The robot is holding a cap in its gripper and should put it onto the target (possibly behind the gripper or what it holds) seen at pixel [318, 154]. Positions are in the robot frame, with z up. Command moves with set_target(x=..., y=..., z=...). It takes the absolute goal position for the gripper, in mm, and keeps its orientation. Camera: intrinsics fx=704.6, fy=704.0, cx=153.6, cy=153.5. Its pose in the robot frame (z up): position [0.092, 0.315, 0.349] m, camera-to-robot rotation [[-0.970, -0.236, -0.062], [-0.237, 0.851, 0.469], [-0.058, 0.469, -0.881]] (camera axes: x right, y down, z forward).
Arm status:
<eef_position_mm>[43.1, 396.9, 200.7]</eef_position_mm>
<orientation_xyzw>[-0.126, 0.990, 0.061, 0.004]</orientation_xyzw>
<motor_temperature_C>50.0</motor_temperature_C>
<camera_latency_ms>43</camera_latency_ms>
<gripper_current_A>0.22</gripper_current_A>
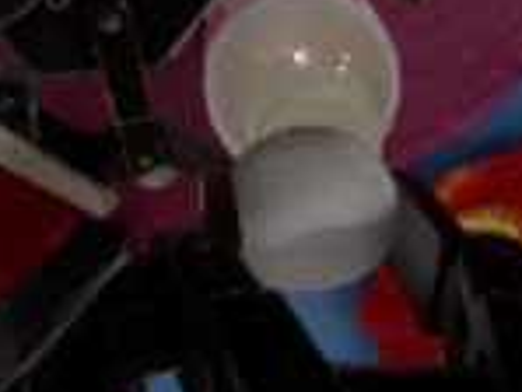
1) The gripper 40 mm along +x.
set_target(x=83.1, y=396.9, z=200.7)
